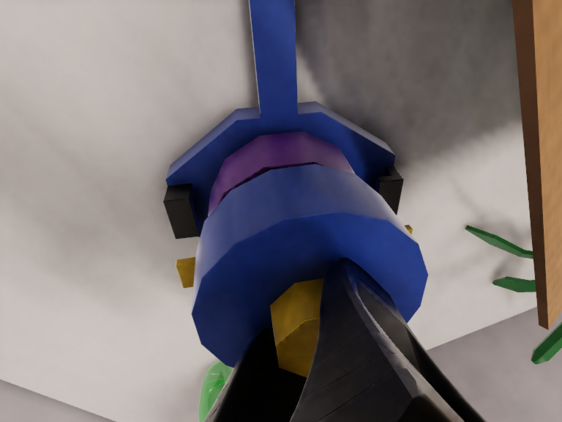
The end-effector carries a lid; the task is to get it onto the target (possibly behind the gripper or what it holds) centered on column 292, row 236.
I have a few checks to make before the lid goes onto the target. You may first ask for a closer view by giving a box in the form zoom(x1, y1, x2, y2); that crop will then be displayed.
zoom(70, 50, 410, 390)
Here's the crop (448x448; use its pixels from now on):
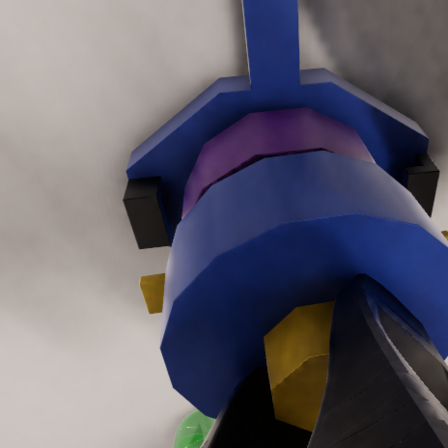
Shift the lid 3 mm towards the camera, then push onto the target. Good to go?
No. Swing the lid's rear end 3° left and 3° away from the camera, pivoting on its leading end. Then make that move, and push it straight on.
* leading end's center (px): x=299, y=267
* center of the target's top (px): x=293, y=245
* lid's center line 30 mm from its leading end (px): x=325, y=355
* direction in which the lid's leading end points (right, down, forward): [-0.15, -0.55, 0.82]
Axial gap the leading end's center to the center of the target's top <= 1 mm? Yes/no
no
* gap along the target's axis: 6 mm
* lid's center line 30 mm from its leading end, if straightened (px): x=318, y=361
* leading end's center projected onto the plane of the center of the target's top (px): x=296, y=252
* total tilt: 4°
